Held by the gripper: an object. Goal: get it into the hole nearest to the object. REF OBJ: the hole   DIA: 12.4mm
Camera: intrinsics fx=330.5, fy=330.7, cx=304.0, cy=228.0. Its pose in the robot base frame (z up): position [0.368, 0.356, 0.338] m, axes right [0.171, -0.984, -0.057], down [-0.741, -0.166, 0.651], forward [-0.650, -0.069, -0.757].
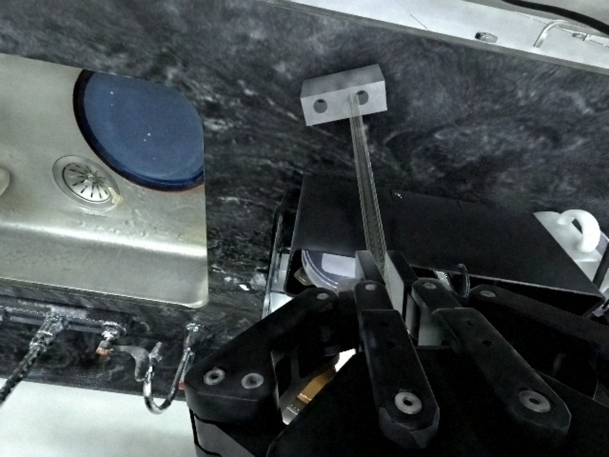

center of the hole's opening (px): (361, 97)
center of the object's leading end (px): (352, 98)
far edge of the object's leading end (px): (353, 103)
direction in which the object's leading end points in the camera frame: [0.02, -0.74, 0.67]
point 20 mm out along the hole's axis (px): (363, 106)
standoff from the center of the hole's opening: 3.5 mm
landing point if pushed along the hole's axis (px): (352, 96)

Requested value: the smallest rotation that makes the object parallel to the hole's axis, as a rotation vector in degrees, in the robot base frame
[-3, 7, 0]

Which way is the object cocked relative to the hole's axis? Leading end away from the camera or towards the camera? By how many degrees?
7° towards

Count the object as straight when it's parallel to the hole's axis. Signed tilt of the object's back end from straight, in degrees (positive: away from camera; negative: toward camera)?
+7°

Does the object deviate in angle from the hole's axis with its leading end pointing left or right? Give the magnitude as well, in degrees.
0°

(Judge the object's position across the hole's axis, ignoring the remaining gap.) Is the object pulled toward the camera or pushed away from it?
pulled

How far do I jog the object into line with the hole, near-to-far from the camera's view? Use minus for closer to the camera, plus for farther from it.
+2.9 mm

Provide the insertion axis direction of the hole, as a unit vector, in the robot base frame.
[0.00, 0.00, -1.00]
